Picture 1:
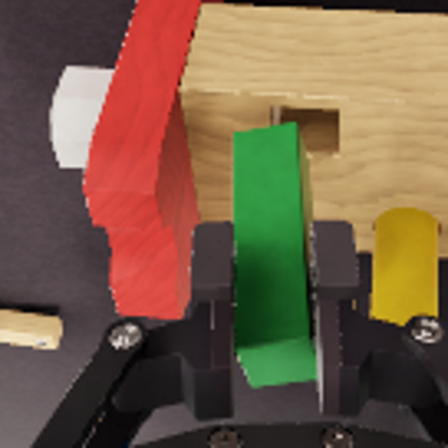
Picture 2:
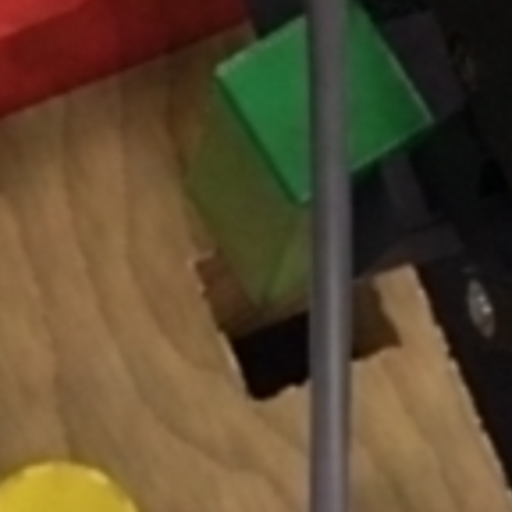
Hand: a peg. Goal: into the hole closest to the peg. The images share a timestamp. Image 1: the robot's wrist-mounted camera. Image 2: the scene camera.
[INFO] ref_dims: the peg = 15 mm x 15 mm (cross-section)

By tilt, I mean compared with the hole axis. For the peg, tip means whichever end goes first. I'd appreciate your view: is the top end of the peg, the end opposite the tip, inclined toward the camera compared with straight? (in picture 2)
Yes

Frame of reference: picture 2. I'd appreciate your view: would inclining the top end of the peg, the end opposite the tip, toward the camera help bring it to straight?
No

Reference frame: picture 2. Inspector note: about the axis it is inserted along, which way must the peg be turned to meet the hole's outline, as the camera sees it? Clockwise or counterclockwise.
clockwise

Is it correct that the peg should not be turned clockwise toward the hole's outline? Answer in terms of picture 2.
No

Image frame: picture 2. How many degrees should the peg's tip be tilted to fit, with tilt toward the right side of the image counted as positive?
4°

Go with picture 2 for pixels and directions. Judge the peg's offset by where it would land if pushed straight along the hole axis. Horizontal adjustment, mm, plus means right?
1.3 mm

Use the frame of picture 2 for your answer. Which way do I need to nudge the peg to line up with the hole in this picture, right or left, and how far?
Right, 1.3 mm

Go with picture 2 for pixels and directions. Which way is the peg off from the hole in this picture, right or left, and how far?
Left, 1.3 mm

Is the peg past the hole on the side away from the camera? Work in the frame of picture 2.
Yes

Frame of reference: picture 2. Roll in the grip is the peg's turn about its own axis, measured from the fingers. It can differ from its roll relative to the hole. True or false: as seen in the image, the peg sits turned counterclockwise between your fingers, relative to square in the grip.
True

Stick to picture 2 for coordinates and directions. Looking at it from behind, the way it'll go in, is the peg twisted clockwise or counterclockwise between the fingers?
counterclockwise

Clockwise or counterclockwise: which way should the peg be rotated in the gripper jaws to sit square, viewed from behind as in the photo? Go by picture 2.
Clockwise
